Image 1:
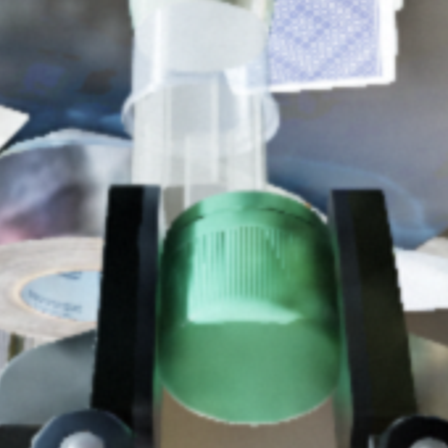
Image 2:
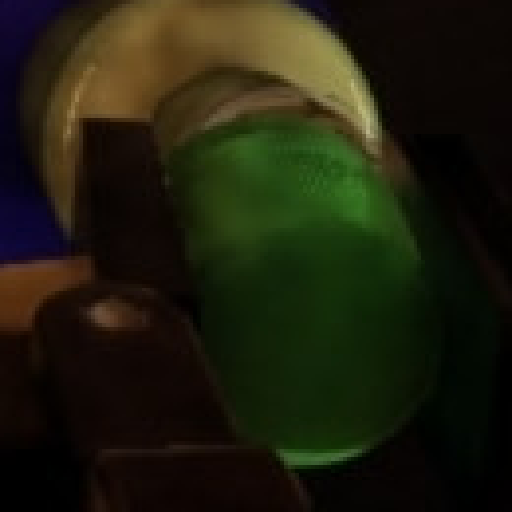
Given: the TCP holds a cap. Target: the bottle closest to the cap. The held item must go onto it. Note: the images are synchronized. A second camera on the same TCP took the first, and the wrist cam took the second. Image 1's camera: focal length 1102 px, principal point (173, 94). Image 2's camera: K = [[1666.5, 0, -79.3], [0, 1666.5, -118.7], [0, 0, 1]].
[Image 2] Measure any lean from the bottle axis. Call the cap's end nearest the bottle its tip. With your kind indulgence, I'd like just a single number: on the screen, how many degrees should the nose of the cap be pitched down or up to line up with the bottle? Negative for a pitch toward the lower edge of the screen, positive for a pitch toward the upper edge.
-22°

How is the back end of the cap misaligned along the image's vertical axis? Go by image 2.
Tilted down

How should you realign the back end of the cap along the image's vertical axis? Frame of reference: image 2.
Tilt it up

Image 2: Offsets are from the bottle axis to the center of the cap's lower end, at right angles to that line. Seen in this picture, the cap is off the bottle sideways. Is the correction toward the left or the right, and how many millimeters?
Toward the right, 7.0 mm
